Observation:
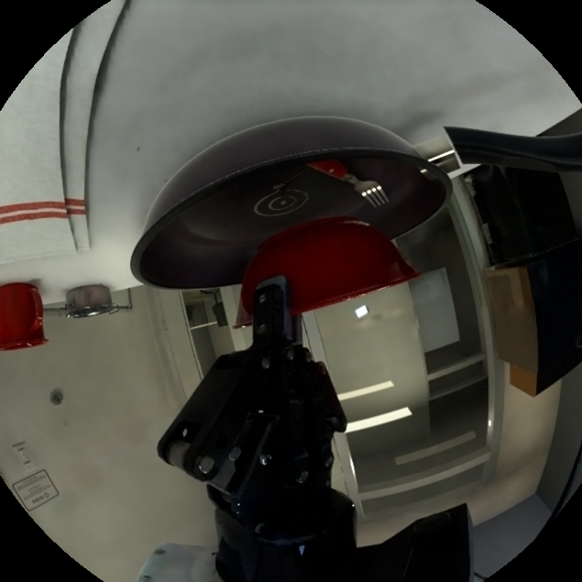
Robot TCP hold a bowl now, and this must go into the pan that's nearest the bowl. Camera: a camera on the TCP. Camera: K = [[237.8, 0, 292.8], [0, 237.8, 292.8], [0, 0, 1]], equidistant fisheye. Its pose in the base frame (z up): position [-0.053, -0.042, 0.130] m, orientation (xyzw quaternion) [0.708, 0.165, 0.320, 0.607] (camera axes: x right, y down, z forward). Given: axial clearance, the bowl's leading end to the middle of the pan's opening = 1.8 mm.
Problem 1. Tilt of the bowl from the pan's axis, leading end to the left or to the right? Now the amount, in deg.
left, 1°

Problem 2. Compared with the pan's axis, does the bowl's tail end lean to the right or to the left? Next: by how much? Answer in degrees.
right, 1°

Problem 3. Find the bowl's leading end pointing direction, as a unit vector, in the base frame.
[-0.01, -0.01, -1.00]

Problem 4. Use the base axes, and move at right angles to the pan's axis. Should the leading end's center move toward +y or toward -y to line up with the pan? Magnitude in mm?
-y, 33 mm

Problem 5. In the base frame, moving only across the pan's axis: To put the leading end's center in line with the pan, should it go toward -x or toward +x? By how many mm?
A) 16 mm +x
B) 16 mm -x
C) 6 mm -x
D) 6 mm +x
A

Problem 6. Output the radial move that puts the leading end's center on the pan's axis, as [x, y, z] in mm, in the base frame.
[16.1, -33.4, 0.0]

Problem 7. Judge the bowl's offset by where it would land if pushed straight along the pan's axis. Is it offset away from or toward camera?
Toward

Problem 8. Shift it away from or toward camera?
Away

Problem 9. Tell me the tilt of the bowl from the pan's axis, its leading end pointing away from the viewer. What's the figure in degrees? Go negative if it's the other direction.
0

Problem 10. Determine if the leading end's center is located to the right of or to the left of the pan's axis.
right

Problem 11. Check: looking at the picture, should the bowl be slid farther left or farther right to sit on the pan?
Farther left
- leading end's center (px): (309, 239)
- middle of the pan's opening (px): (298, 249)
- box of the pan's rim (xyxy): [139, 161, 445, 289]
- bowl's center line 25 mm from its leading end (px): (317, 266)
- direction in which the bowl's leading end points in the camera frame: [-0.27, -0.96, 0.06]
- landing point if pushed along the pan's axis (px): (309, 237)
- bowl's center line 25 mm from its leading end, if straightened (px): (317, 266)
